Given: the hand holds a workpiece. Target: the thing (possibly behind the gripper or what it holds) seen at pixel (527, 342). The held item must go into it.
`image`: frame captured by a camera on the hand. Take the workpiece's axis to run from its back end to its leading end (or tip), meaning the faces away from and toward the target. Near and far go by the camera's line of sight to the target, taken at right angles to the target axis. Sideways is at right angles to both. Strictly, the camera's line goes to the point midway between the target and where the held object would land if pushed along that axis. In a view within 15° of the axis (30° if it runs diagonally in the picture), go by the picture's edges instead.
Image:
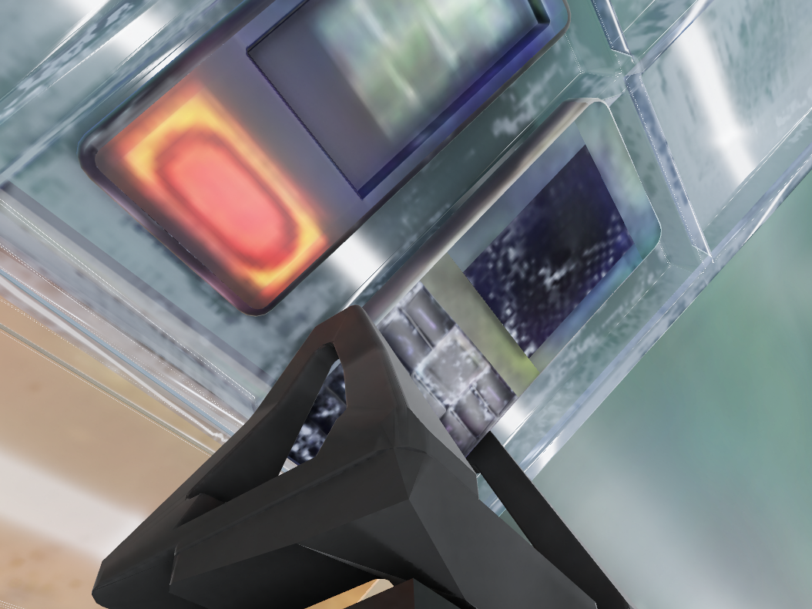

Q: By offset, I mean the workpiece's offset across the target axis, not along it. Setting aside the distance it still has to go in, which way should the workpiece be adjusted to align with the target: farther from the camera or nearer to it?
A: Farther
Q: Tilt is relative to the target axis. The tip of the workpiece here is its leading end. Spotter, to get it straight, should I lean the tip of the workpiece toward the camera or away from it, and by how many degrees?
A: Away from the camera, 2°
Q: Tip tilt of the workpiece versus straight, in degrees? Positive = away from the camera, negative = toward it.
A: -2°
